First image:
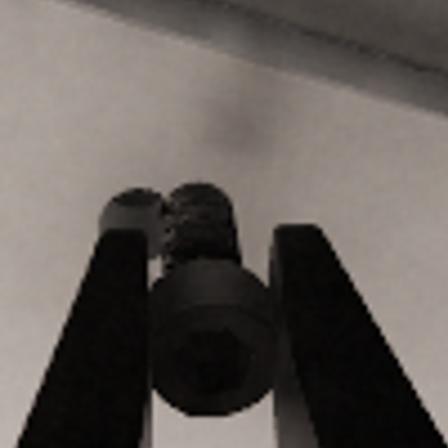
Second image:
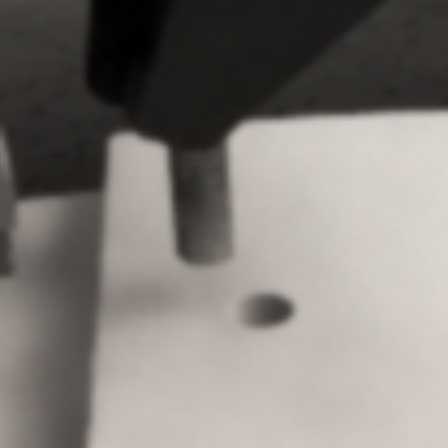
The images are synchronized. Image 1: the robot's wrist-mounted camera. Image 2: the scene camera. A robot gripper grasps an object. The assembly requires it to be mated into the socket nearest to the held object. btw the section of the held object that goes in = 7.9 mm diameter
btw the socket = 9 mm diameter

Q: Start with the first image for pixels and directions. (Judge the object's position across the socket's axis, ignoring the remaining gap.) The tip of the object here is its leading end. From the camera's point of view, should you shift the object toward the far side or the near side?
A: The far side

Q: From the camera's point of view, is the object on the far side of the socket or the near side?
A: The near side

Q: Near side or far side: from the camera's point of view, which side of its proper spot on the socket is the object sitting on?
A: Near side

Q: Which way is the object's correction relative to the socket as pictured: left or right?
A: Left

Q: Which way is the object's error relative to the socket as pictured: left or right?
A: Right

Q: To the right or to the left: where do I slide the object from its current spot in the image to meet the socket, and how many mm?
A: To the left, 6.3 mm

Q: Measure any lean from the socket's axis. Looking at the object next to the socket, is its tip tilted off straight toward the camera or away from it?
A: Its tip is tilted off toward the camera.

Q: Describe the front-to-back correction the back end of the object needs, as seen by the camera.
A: Leaning toward the camera
